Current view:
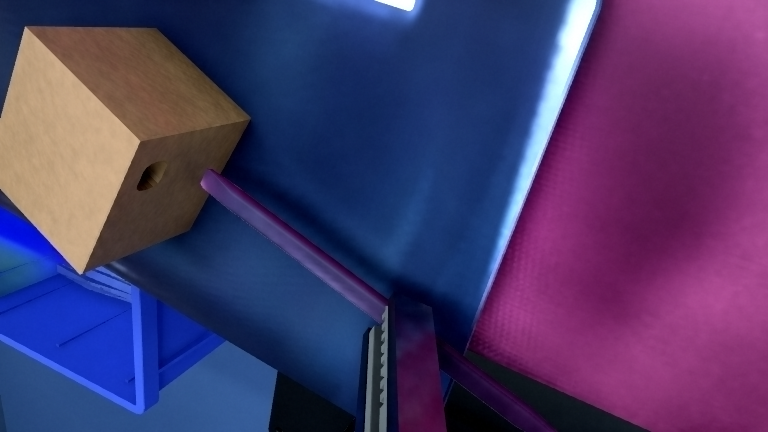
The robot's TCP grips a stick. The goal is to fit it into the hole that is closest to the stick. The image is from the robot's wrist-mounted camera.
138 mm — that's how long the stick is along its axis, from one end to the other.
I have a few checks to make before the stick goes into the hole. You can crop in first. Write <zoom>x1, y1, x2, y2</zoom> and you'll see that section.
<zoom>100, 80, 310, 290</zoom>
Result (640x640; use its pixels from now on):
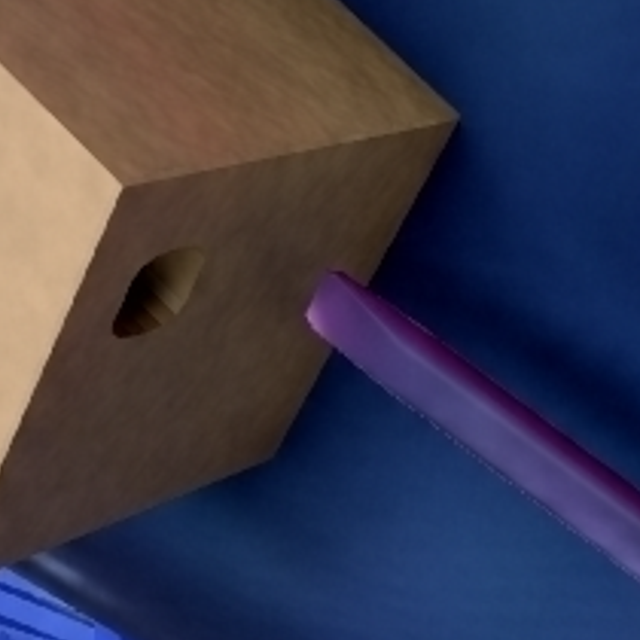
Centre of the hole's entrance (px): [159, 291]
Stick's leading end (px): [317, 292]
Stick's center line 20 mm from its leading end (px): [473, 410]
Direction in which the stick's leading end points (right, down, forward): [-0.80, -0.59, 0.10]
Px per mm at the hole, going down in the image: 10.2
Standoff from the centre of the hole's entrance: 1.18 cm
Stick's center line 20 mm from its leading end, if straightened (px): [454, 428]
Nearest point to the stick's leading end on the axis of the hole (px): [238, 371]
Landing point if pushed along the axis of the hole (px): [238, 214]

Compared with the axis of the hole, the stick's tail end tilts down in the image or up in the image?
Up

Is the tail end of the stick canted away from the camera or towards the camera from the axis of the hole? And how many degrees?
1.1 deg away
